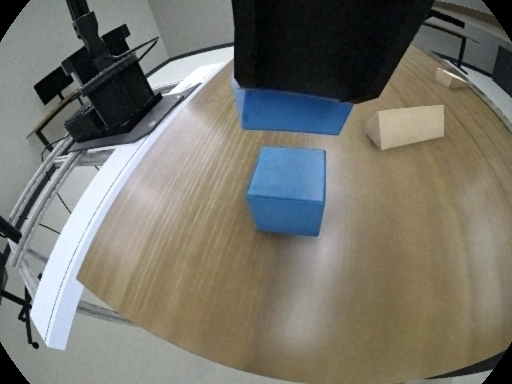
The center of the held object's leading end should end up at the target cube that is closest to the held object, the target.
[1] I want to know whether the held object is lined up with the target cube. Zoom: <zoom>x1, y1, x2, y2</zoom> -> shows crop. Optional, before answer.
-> <zoom>190, 60, 380, 250</zoom>
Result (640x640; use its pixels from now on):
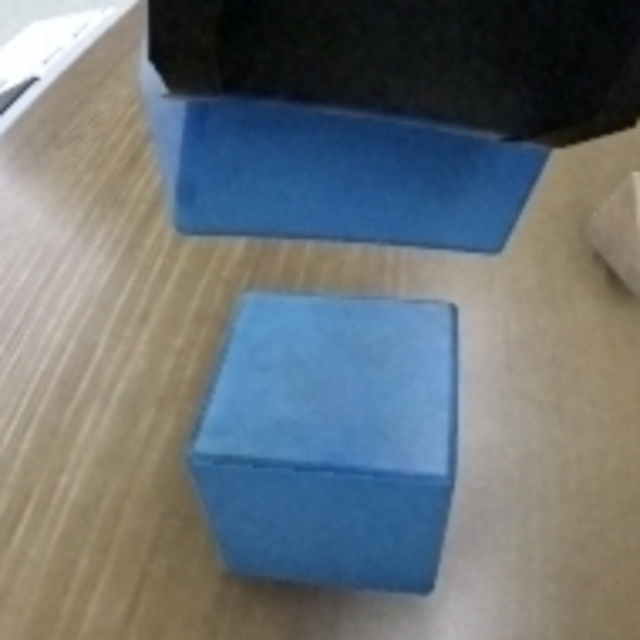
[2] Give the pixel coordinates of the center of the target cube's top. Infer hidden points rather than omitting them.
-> (333,370)
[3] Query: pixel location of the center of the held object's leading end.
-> (305,150)
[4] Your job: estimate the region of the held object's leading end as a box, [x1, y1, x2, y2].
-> [138, 76, 504, 260]
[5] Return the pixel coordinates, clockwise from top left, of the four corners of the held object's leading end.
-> (138,76), (389,99), (504,260), (167,241)
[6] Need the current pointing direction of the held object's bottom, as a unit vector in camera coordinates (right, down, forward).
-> [-0.15, 0.59, 0.79]
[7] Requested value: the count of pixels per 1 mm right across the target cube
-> 8.3
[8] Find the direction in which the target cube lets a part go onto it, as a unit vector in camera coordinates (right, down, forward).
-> [0.18, 0.60, 0.78]
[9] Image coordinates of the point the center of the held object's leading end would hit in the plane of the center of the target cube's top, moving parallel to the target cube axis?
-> (331,380)
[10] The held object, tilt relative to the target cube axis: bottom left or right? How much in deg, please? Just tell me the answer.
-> Left, 19 deg
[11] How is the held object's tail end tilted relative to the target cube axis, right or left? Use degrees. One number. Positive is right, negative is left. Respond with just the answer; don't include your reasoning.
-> 19
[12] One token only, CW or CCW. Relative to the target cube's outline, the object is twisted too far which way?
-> CCW
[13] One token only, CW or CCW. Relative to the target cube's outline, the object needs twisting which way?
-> CW
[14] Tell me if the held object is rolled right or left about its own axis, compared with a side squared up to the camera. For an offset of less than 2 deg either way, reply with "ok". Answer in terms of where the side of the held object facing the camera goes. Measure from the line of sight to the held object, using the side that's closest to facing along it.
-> Right
